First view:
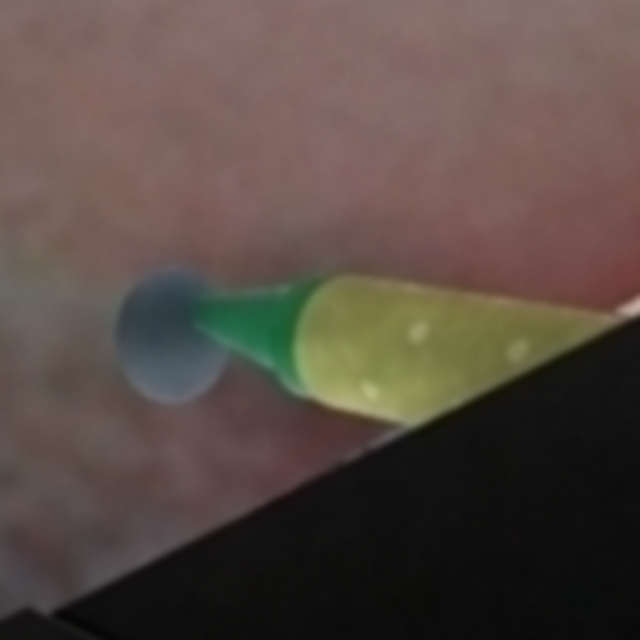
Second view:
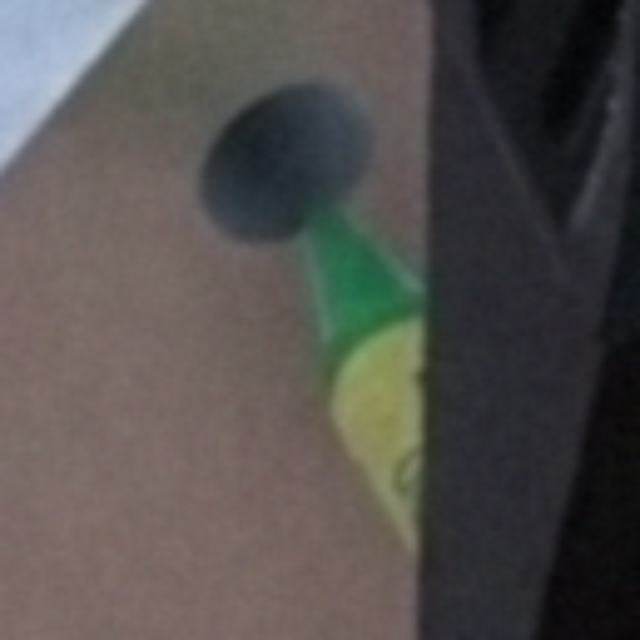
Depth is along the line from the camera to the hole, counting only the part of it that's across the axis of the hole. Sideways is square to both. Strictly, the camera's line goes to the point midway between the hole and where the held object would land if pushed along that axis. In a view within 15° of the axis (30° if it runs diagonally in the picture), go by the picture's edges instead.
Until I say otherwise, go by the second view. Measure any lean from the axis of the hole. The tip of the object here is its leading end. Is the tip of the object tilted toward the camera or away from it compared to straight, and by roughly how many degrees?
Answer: Away from the camera, 6.2°
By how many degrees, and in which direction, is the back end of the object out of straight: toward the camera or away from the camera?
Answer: 6.2°, toward the camera
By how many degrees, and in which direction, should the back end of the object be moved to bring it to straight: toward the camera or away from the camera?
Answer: 6.2°, away from the camera
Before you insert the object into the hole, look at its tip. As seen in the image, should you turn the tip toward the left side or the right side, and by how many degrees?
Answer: The left side, 6.3 degrees
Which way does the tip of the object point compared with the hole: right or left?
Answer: Right
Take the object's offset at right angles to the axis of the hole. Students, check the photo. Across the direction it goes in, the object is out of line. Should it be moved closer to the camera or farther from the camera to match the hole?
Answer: Closer
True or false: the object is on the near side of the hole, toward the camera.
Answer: False
